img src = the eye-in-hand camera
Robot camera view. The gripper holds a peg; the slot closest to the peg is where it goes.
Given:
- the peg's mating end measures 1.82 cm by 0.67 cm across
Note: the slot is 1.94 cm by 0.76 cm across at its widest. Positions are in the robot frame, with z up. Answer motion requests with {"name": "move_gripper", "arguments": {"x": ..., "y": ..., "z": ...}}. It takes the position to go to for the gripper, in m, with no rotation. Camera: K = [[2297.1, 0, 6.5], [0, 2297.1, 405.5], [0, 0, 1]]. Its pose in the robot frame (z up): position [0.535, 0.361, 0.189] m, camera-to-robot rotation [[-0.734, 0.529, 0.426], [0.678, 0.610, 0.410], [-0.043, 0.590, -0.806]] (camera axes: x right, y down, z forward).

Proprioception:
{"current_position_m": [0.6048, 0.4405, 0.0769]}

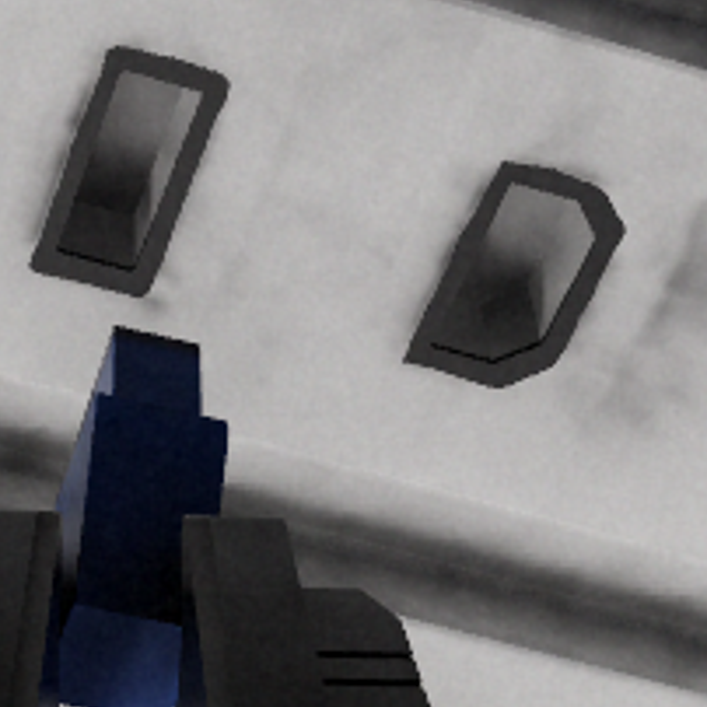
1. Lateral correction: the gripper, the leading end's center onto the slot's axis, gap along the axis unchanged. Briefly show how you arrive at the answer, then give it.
Now at [0.6048, 0.4405, 0.0769]
Move by [-0.0021, -0.0022, 0.0000]
x: 0.6048 - 0.0021 = 0.6027
y: 0.4405 - 0.0022 = 0.4383
z: 0.0769 + 0.0000 = 0.0769
Answer: {"name": "move_gripper", "arguments": {"x": 0.6027, "y": 0.4383, "z": 0.0769}}
